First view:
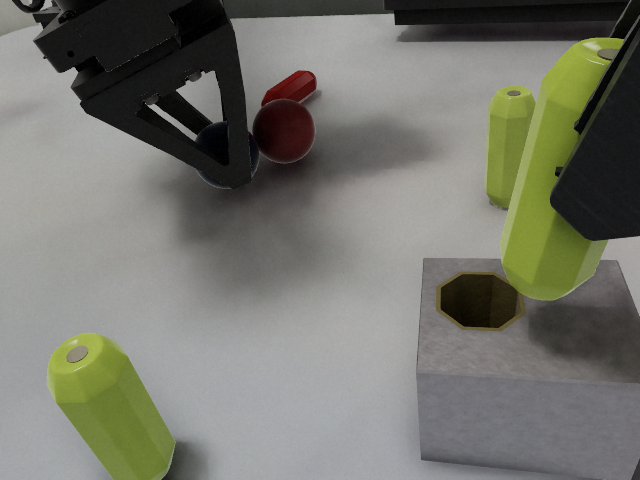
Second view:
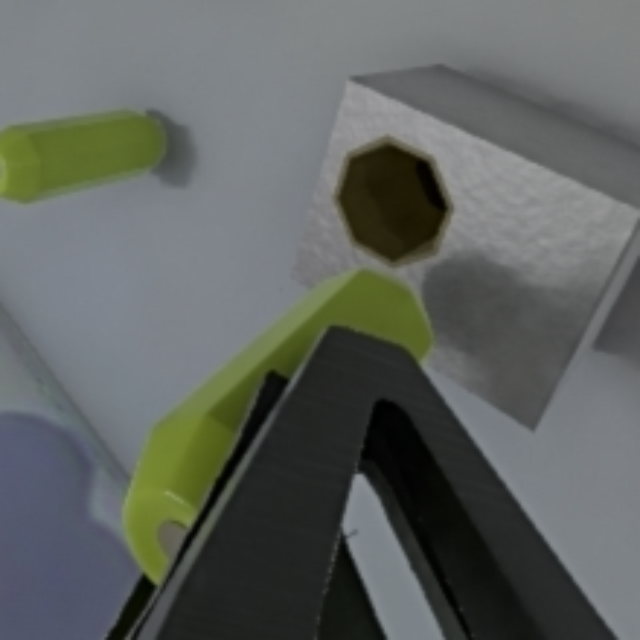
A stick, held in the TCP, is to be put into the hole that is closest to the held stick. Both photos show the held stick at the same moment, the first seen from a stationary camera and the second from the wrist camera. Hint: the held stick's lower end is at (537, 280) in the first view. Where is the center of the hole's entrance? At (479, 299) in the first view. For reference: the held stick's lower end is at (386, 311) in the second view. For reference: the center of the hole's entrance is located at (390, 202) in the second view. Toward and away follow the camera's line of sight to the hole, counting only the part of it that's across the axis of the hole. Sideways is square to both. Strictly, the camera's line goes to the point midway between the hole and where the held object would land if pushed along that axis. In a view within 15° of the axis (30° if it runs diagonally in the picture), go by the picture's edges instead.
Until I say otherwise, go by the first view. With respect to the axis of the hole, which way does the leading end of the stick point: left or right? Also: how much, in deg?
Left, 8°

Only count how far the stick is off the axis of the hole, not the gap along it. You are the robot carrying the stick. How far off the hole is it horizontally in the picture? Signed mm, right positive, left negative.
+12.8 mm

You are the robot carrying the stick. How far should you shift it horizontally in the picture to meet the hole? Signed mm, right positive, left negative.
-12.8 mm

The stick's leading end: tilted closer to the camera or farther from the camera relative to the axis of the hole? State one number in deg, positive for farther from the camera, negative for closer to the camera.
+1

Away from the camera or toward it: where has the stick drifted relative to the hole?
Toward it
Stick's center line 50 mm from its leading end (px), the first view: (611, 63)
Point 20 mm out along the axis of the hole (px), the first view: (482, 239)
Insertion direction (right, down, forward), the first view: [0.15, 0.79, 0.59]
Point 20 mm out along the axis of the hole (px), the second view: (327, 231)
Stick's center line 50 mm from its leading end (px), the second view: (188, 533)
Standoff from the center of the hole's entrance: 0.0155 m
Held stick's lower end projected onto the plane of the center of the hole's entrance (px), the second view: (429, 281)
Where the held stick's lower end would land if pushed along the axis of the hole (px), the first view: (530, 327)

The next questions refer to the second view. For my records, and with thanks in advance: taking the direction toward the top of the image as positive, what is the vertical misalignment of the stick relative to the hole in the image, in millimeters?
-15.0 mm

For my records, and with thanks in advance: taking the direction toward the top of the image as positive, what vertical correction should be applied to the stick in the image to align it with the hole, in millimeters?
+15.0 mm
